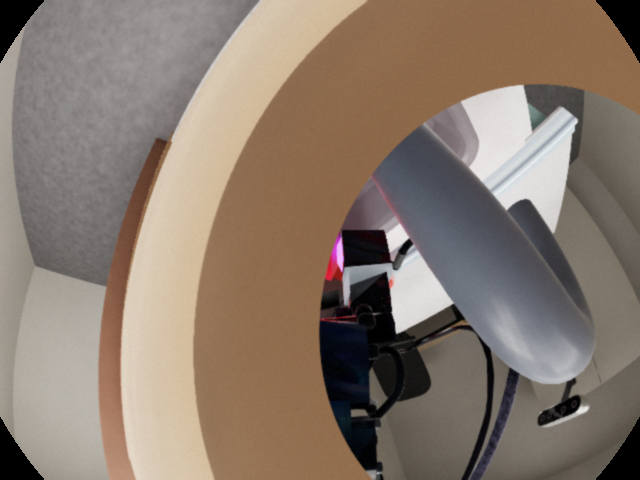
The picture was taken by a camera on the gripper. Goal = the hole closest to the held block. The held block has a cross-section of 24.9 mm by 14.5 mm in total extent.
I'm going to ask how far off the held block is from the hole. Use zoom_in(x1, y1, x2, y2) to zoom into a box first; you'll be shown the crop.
zoom_in(250, 220, 350, 320)
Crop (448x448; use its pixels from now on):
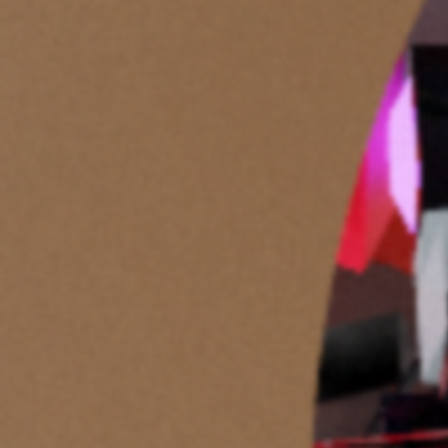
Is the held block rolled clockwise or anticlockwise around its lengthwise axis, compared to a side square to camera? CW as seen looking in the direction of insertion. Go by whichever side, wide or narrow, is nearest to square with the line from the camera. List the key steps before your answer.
Across its leading end, its midline runs from (248, 188) to (380, 240)
Square to the camera, that would run from (240, 218) to (386, 209)
So it's rolled about 28° clockwise
So: Clockwise
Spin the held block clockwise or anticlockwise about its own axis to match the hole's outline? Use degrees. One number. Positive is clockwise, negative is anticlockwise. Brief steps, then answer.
Across its leading end, its midline runs from (248, 188) to (380, 240)
Matched to the hole, that would run from (241, 229) to (383, 197)
So it's rolled about 38° clockwise
So: -38
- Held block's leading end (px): (313, 213)
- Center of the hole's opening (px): (351, 358)
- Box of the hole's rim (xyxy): [282, 309, 421, 408]
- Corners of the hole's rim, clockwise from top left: (282, 338), (401, 309), (421, 377), (299, 408)
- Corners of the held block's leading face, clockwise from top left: (266, 155), (397, 205), (363, 275), (228, 221)
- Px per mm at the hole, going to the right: 4.5
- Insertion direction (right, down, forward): [0.05, 0.58, 0.82]
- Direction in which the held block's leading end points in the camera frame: [0.03, 0.57, 0.82]
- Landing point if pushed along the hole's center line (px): (329, 358)
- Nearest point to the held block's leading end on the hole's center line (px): (341, 213)
